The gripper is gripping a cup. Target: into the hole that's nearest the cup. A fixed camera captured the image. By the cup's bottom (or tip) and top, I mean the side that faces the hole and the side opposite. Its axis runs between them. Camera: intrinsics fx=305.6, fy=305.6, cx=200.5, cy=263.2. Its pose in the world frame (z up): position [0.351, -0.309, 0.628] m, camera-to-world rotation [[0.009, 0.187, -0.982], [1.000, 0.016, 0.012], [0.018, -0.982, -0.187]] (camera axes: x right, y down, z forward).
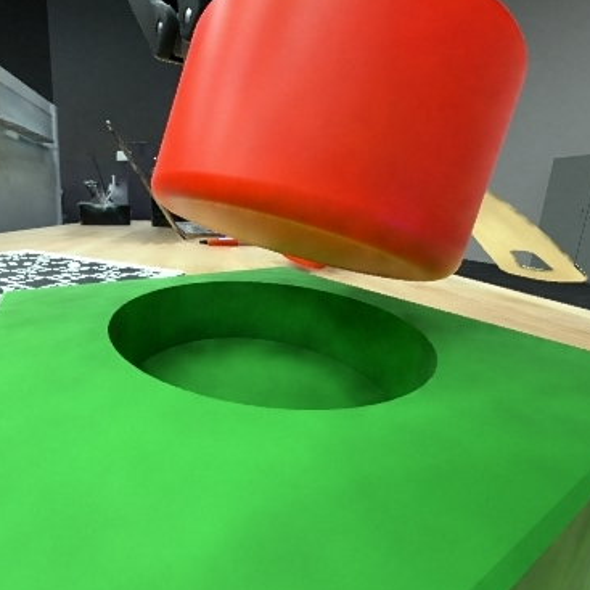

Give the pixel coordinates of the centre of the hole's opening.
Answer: (257, 315)
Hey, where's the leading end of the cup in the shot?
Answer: (280, 242)
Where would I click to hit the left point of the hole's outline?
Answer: (125, 303)
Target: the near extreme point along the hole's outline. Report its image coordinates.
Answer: (244, 405)
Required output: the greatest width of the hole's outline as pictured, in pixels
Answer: 330 px
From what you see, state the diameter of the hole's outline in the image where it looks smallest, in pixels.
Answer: 123 px
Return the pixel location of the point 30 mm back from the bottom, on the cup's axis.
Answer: (323, 113)
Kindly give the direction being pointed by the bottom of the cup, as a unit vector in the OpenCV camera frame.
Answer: [-0.31, 0.95, 0.02]
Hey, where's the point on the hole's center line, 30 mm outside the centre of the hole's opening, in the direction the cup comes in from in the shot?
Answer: (265, 181)
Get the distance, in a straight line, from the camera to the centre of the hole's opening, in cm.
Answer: 7.2 cm
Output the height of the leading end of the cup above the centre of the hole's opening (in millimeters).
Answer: 16.8 mm
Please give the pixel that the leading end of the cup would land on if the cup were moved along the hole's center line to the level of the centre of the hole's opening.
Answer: (275, 314)
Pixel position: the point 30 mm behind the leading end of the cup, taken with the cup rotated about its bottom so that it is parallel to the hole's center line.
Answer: (290, 97)
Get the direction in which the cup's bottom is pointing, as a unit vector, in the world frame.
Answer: [0.16, -0.30, -0.94]
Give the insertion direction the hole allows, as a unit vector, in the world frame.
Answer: [0.00, 0.00, -1.00]
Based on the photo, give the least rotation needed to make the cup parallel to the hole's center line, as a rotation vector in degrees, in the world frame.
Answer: [17, 9, 0]
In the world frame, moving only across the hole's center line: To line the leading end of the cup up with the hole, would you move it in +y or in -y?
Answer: -y
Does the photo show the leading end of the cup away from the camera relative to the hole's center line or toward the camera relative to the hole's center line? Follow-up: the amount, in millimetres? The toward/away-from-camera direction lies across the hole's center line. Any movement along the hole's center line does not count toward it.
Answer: away, 2.0 mm
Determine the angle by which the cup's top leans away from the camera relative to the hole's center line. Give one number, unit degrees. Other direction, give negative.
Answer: 13.2
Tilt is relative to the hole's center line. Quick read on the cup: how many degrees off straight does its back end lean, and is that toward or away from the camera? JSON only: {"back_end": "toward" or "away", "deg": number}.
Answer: {"back_end": "away", "deg": 13.2}
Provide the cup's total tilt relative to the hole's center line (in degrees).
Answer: 19.5°
